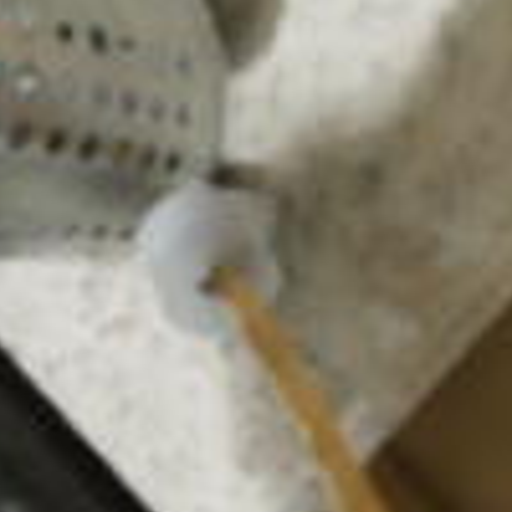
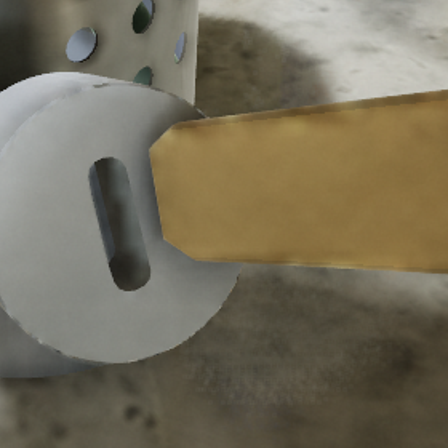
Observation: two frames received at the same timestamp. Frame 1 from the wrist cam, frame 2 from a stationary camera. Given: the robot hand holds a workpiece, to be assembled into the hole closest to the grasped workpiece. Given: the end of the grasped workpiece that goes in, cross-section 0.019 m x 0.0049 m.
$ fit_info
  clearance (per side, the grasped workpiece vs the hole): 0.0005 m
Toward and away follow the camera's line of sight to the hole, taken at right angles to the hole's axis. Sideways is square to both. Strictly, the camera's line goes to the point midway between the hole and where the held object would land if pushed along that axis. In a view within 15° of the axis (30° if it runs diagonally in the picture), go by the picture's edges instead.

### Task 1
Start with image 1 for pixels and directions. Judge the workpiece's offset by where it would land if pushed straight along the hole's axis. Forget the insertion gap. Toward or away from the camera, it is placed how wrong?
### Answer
Too much toward the camera
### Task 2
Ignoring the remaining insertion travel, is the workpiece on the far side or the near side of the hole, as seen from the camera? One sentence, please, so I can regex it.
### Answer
It is on the near side.
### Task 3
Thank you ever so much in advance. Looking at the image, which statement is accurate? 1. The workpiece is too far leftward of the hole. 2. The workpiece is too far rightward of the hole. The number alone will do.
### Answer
2
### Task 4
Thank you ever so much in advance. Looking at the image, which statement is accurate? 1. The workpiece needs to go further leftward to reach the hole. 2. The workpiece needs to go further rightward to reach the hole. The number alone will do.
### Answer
1
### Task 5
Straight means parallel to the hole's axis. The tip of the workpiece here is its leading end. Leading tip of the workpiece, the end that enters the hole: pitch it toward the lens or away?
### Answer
Toward the lens
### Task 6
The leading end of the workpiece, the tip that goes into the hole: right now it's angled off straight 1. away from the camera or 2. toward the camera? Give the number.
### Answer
1
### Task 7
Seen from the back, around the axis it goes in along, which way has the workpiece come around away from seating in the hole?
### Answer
Clockwise
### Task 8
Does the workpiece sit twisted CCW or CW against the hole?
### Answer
It sits twisted 8° CW.
